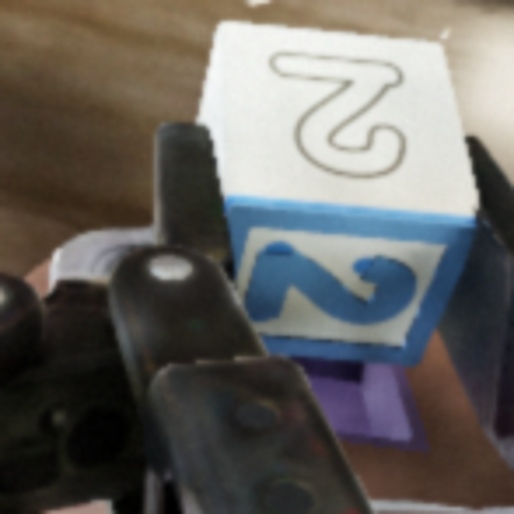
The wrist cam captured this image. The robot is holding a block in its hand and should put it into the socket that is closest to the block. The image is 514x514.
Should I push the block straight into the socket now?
Not yet. Swing the block's tail end 4° left and 25° to the far side, pivoting on its leading end. Twist it 4° clockwise, as seen from its tail end. Then guide it straight in.
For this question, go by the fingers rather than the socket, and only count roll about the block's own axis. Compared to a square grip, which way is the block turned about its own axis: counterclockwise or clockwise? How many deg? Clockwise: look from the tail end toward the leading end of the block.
clockwise, 1°
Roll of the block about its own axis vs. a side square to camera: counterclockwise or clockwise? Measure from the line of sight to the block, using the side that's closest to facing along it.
counterclockwise
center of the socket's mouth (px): (281, 355)
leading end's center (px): (296, 261)
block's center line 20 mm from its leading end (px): (326, 166)
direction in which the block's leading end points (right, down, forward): [-0.12, 0.76, 0.64]
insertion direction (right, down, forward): [-0.14, 0.96, 0.25]
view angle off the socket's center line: 60°
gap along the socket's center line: 14.6 mm
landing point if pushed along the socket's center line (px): (278, 354)
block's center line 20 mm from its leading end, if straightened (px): (321, 127)
